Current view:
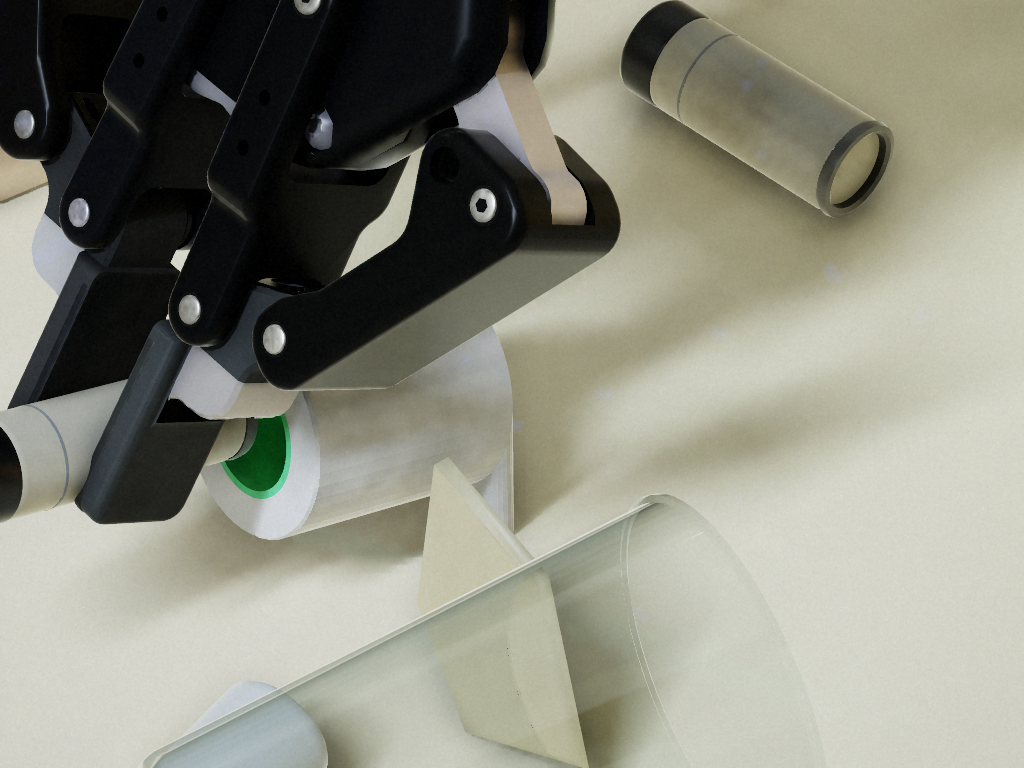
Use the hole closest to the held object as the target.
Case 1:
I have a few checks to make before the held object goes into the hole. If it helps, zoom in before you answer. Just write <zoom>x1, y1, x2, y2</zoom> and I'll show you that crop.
<zoom>10, 160, 480, 630</zoom>
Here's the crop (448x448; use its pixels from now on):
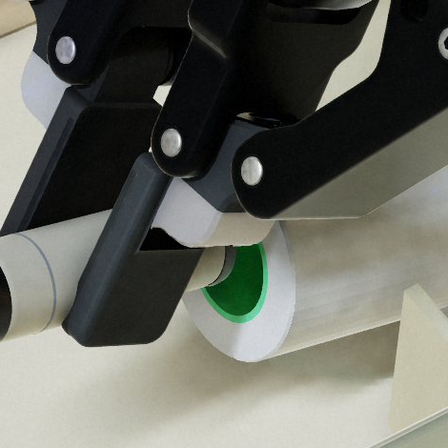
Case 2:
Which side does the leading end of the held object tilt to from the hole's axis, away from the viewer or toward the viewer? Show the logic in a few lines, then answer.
Leading end at (206, 235)
30 mm back along its center line: (76, 269)
If it were straight, that would be at (70, 270)
The difference has a component of 6.0 px toward the viewer
At about 2.94 px/mm, that's 6.0 / 2.94 = 2.0 mm
Its tail end leans asin(2.0 / 30) = 4° that way, so its leading end points away from the viewer
Final answer: Away
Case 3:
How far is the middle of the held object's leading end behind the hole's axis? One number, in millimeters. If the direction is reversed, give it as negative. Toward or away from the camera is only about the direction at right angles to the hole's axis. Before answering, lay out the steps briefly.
Leading end at (206, 235), hole at (228, 258)
Gap along the axis ≈ 4.3 mm
Pushed straight in, it lands at (224, 230)
Its miss has a component of 4.0 px toward the viewer
Scale that way ≈ 3.03 px/mm
Offset = 4.0 / 3.03 = 1.3 mm
Final answer: -1.3
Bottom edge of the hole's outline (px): (243, 315)
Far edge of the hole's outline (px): (196, 266)
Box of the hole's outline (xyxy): [193, 201, 263, 315]
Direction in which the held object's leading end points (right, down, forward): [0.72, -0.20, 0.66]
